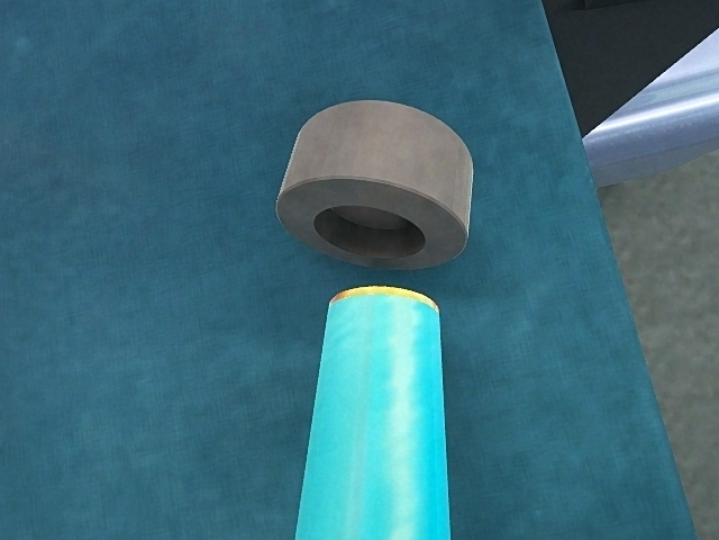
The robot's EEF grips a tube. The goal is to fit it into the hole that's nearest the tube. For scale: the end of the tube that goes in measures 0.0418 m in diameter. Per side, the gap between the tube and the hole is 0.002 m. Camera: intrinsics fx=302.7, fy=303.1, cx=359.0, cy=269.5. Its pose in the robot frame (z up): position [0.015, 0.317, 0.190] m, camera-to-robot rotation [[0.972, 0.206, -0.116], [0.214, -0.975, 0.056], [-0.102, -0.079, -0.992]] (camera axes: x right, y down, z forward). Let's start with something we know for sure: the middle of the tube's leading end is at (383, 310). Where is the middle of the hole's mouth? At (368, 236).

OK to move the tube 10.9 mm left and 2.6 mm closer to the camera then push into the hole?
Not yet. Swing the tube's back end 6 degrees left and 11 degrees farther from the camera, pivoting on its leading end. Then make that move, and slide it straight in.

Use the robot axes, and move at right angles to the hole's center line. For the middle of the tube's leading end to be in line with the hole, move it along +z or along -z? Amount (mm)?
3.2 mm +z

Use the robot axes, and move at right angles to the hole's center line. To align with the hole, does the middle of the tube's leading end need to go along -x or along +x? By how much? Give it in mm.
10.7 mm -x

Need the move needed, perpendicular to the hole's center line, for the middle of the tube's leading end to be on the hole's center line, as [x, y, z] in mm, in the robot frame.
[-10.7, 0.3, 3.2]

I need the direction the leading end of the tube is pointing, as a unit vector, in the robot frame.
[-0.15, 0.89, -0.43]

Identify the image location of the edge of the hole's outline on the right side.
(424, 246)

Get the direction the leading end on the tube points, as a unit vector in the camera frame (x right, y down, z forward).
[0.08, -0.86, 0.49]

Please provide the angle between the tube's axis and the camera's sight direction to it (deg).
68

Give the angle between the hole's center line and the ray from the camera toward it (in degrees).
65

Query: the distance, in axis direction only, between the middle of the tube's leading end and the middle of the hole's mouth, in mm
28.5

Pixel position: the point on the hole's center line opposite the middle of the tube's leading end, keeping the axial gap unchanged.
(355, 303)

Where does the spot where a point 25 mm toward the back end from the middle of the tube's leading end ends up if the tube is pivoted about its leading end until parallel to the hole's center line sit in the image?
(371, 377)
